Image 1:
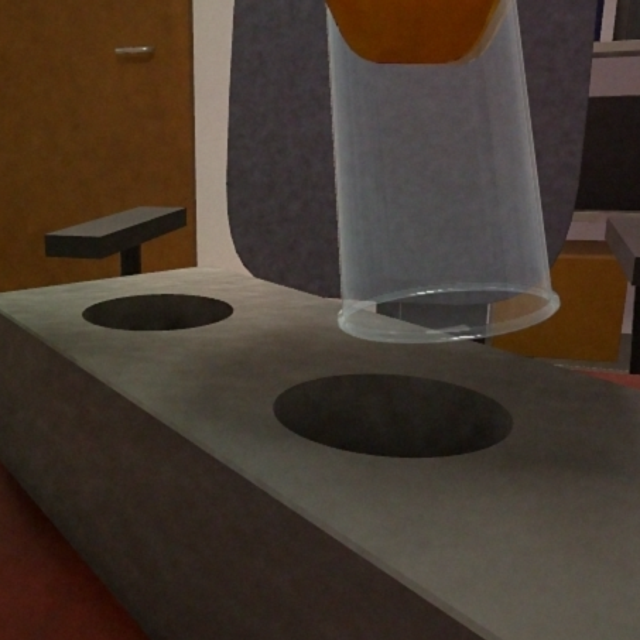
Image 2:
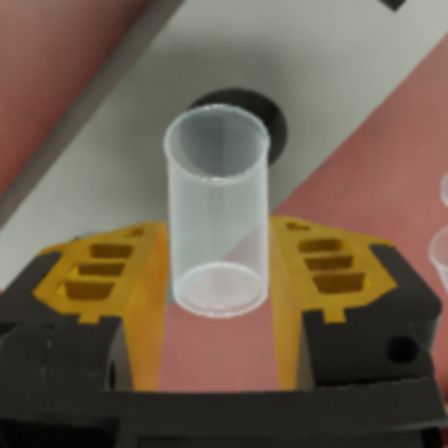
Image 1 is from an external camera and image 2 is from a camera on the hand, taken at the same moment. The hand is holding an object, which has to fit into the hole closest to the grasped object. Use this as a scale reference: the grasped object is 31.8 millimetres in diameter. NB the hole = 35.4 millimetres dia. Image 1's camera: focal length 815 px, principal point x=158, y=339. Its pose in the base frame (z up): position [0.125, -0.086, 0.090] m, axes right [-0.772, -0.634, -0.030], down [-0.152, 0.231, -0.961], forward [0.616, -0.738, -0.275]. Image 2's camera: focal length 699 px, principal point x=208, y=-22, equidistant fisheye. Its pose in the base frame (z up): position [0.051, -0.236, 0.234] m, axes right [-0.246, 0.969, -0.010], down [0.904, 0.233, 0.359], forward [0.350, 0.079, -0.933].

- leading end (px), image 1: x=443, y=314
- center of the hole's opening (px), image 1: x=388, y=410
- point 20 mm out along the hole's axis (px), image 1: x=395, y=283
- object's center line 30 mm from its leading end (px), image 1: x=426, y=112
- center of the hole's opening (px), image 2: x=233, y=135
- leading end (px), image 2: x=216, y=143
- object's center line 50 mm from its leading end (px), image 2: x=220, y=276
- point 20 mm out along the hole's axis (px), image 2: x=234, y=171
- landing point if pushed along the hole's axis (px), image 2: x=216, y=118
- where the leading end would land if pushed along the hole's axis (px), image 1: x=437, y=403

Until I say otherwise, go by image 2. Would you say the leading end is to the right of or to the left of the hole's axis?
left

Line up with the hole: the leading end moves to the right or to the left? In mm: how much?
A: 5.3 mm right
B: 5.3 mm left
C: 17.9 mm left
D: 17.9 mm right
A

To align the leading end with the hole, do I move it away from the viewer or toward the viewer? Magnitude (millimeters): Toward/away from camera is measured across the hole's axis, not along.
away, 6.7 mm

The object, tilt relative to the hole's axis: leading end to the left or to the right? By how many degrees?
left, 0.8 deg

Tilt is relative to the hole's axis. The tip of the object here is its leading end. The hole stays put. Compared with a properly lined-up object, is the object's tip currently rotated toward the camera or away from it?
The tip is rotated 8.1° toward the camera.

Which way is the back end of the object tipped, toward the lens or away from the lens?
Away from the lens
